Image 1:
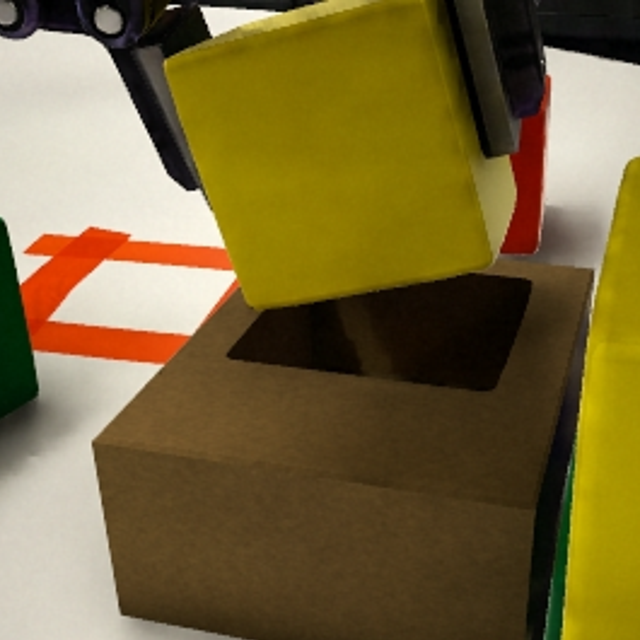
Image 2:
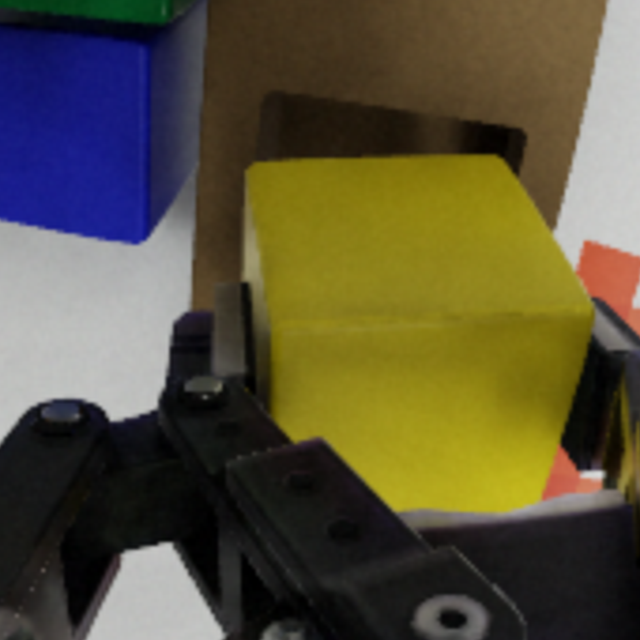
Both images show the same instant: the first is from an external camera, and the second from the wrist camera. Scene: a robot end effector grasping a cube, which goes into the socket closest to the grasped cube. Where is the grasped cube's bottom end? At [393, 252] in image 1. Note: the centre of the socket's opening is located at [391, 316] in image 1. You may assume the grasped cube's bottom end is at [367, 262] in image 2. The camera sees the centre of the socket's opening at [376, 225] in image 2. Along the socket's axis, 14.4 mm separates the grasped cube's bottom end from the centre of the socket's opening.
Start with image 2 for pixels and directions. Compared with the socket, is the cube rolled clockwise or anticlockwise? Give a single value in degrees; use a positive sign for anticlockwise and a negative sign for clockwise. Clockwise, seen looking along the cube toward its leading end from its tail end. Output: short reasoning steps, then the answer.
Across its leading end, its midline runs from [243, 266] to [486, 258]
Matched to the socket, that would run from [243, 258] to [484, 265]
So it's rolled about 4° anticlockwise
Answer: 4
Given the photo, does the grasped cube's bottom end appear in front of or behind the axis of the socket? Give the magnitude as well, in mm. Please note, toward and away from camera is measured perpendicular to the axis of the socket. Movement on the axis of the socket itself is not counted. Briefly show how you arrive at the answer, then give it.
Image 2: leading end at [367, 262], socket at [376, 225]
Image 1: leading end at [393, 252], socket at [391, 316]
Let g be the gap along the axis, d the offset away from image 2's camera, and s the offset to the right in image 2
s ≈ -0.2 mm
In image 2 it looks 7.6 mm out along the axis: 0.48 g + 0.87 d = 7.6
In image 1 it looks 13.2 mm out along the axis: 0.9 g + 0.42 d + 0.13 s = 13.2
Solving: g = 14.3 mm, d = 0.8 mm
Answer: Behind, 0.8 mm
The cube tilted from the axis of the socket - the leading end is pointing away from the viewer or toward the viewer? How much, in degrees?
Toward, 2°
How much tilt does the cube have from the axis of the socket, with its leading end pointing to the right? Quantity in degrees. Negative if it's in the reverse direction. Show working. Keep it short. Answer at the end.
Leading end at [367, 262]
50 mm back along its center line: [414, 443]
If it were straight, that would be at [330, 426]
The difference has a component of 86.2 px to the right
At about 6.37 px/mm, that's 86.2 / 6.37 = 13.5 mm
Its tail end leans asin(13.5 / 50) = 16° that way, so its leading end points to the left
Answer: -16
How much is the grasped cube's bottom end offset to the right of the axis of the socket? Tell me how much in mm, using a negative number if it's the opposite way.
-0.2
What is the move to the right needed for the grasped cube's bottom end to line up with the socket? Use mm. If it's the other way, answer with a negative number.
0.2
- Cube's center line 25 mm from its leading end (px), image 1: [362, 135]
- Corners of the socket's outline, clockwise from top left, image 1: [310, 255], [536, 279], [495, 394], [222, 358]
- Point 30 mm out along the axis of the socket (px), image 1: [391, 181]
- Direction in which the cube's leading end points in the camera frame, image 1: [0.25, 0.89, 0.39]
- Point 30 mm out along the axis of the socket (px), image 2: [360, 302]
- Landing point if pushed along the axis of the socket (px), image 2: [374, 228]
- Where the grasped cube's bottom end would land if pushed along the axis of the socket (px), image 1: [393, 314]
